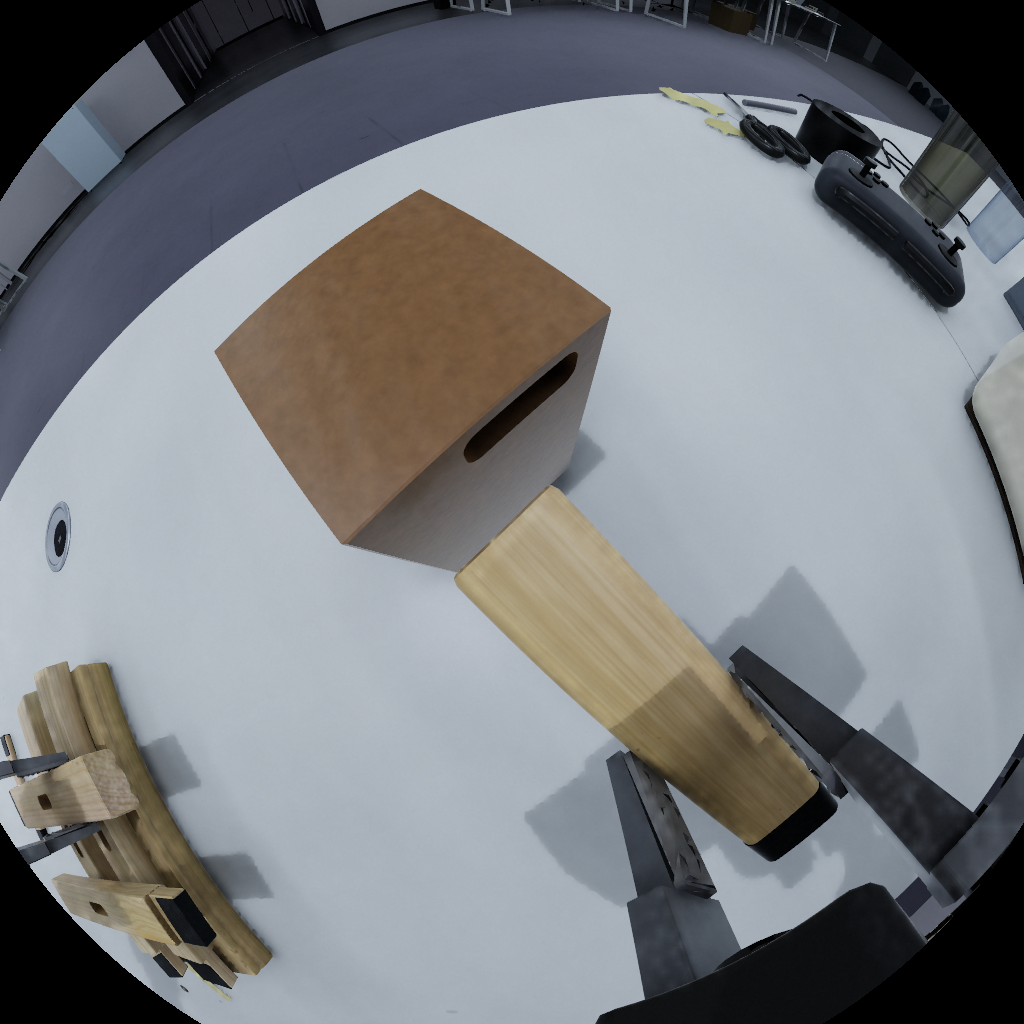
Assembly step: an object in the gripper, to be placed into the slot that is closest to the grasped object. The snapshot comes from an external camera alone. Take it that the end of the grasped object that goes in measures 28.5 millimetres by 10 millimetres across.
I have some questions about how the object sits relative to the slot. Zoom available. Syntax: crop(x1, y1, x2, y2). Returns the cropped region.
crop(360, 310, 970, 920)
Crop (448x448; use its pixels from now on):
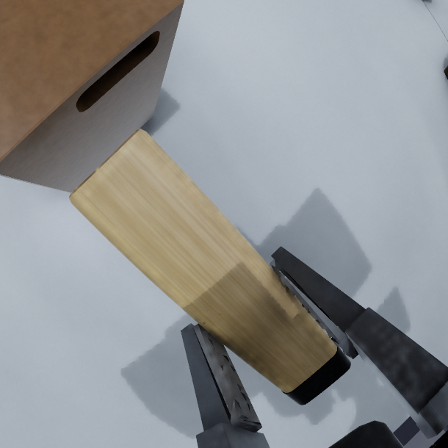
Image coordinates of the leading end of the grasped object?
[103, 162]
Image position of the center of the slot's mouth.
[120, 71]
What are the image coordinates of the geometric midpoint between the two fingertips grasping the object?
[244, 304]
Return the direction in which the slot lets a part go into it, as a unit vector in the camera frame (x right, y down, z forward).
[-0.69, -0.71, 0.17]
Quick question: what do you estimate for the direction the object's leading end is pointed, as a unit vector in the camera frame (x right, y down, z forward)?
[-0.70, -0.72, 0.02]
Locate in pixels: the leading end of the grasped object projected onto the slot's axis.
[156, 105]
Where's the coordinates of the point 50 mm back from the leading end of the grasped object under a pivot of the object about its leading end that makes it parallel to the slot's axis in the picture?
[225, 287]
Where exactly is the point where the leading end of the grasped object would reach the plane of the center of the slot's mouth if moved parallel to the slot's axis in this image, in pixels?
[71, 128]
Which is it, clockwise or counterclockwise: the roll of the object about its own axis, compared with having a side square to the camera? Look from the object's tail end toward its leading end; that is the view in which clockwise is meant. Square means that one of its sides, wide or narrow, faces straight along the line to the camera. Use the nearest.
Counterclockwise
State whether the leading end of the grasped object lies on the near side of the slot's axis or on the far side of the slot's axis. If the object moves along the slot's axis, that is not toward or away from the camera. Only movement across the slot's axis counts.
Far side
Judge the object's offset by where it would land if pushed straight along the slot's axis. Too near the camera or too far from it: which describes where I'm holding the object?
Too far from it.
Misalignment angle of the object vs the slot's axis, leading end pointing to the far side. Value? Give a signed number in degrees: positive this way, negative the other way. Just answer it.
-9
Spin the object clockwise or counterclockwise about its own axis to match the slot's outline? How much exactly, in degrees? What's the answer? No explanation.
Clockwise, 11 degrees
